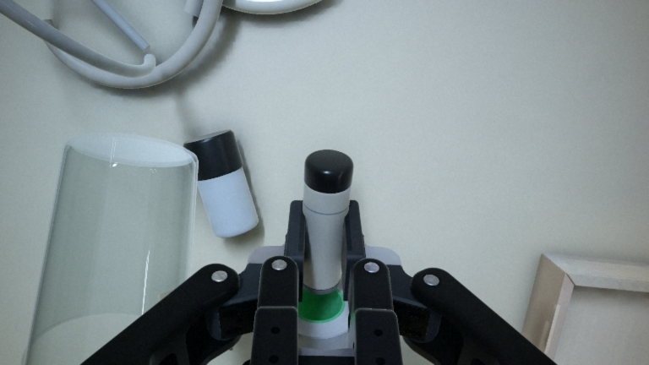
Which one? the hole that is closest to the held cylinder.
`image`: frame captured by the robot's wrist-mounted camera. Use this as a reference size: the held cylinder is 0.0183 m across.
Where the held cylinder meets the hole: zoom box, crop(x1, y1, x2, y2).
crop(250, 155, 460, 365)
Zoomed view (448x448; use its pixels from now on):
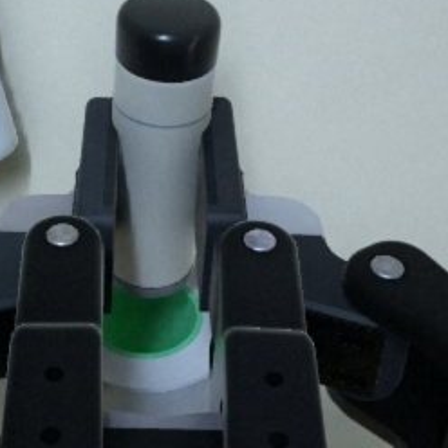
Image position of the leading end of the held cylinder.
(148, 266)
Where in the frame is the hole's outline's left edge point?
(90, 308)
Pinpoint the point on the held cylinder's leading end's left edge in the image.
(103, 263)
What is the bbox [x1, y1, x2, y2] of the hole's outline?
[90, 275, 196, 353]
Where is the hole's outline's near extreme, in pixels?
(140, 353)
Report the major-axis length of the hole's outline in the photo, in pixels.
106 px
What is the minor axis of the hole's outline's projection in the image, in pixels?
78 px
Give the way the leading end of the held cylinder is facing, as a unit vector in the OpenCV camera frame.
[-0.07, 0.84, 0.53]
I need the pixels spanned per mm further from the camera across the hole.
3.6
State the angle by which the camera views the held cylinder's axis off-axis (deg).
46°
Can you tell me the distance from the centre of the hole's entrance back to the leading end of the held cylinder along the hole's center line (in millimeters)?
8.5 mm
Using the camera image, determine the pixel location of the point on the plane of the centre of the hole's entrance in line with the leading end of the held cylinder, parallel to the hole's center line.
(146, 297)
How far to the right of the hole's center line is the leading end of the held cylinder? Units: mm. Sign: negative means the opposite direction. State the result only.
0.3
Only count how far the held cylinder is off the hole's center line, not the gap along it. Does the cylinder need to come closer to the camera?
Yes.
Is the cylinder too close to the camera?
No.
